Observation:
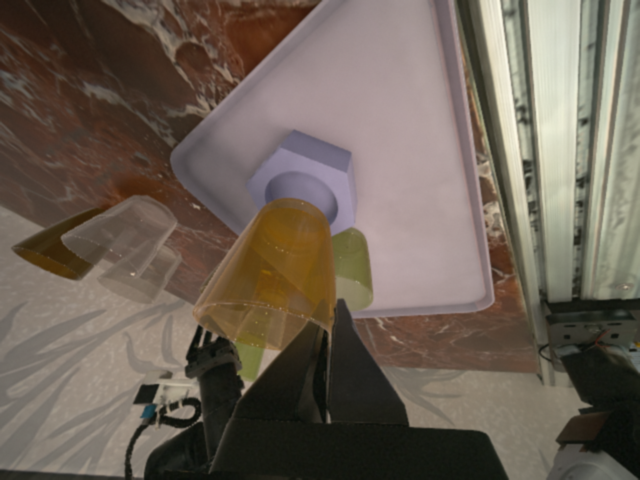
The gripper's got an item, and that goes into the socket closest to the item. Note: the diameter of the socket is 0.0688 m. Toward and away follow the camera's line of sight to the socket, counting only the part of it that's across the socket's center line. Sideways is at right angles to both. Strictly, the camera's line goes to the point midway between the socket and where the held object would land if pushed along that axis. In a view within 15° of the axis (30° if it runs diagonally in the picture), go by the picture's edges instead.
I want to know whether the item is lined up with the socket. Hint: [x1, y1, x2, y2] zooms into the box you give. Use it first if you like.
[120, 120, 420, 420]
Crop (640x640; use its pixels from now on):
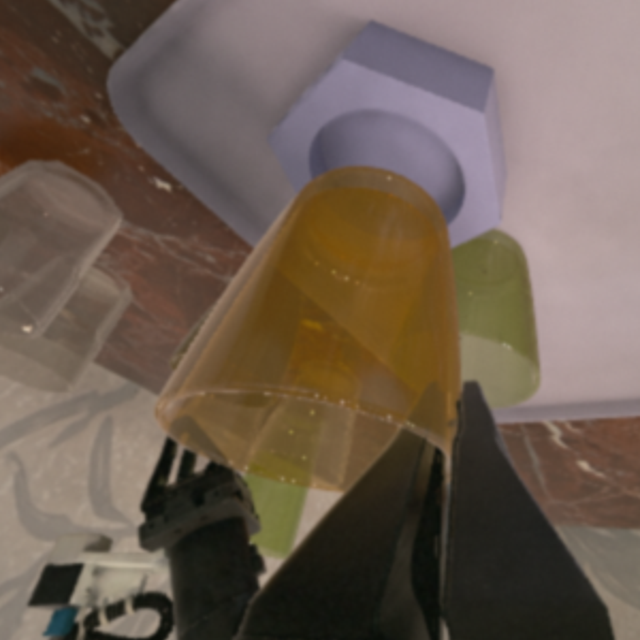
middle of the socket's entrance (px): x=385, y=183
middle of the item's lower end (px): x=373, y=222
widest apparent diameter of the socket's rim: 163 px
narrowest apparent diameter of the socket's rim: 122 px
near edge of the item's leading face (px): x=395, y=170
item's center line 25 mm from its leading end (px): x=360, y=268
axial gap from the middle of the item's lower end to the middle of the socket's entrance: 18.9 mm
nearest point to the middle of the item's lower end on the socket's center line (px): x=373, y=211
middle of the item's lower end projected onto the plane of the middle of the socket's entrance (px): x=385, y=193
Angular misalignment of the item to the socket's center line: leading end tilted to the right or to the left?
left
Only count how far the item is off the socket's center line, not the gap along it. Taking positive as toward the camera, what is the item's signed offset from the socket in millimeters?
-5.7 mm
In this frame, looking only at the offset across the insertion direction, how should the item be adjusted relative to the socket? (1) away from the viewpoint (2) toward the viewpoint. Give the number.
2
